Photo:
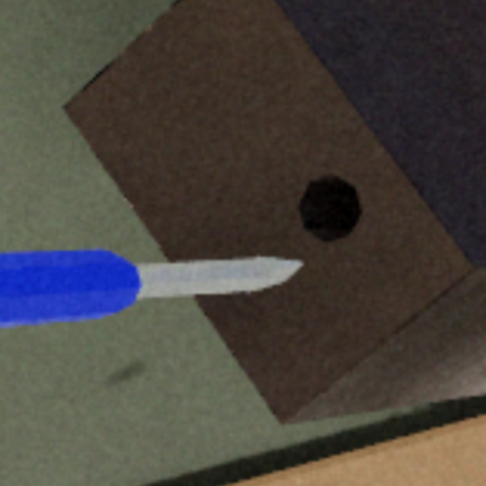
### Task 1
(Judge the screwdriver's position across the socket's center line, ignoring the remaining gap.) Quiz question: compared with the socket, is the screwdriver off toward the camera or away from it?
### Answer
Toward it

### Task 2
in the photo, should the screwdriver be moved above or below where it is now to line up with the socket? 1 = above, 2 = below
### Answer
1

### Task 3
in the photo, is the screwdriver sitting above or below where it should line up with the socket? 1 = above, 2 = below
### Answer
2

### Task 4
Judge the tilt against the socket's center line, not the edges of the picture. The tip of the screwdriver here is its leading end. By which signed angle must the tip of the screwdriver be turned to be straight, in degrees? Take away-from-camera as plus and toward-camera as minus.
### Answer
+7°
